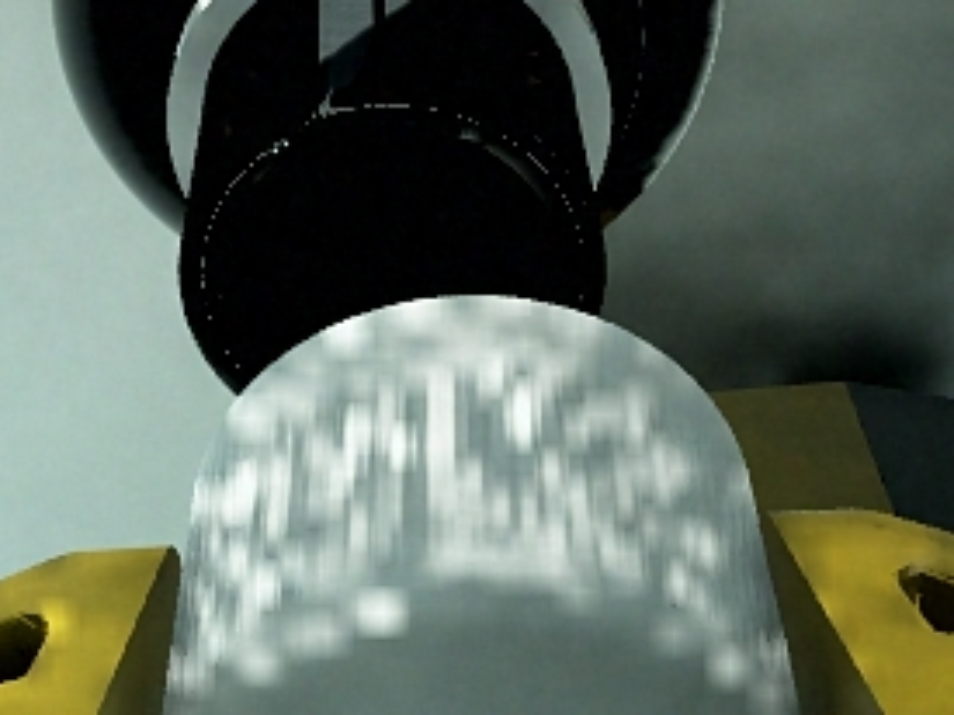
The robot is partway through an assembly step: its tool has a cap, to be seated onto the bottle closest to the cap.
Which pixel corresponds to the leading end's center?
(471, 527)
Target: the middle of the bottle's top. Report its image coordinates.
(392, 276)
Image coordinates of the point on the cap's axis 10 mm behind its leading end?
(477, 674)
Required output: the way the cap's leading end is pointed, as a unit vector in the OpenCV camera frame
[0.01, -0.44, 0.90]
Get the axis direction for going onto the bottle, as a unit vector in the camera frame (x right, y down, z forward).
[-0.02, -0.42, 0.91]
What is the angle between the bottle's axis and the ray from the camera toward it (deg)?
32
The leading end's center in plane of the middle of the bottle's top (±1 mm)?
no
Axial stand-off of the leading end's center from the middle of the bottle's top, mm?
14 mm
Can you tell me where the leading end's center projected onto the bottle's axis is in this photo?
(395, 432)
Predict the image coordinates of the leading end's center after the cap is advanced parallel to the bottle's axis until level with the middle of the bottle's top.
(459, 364)
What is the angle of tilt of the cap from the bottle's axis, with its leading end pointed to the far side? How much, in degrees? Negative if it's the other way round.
-1
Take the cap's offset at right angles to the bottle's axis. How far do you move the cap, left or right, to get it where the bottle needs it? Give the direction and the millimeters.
3 mm left
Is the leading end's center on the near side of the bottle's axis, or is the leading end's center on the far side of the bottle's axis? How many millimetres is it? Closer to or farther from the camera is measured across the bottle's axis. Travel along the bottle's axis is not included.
6 mm to the far side
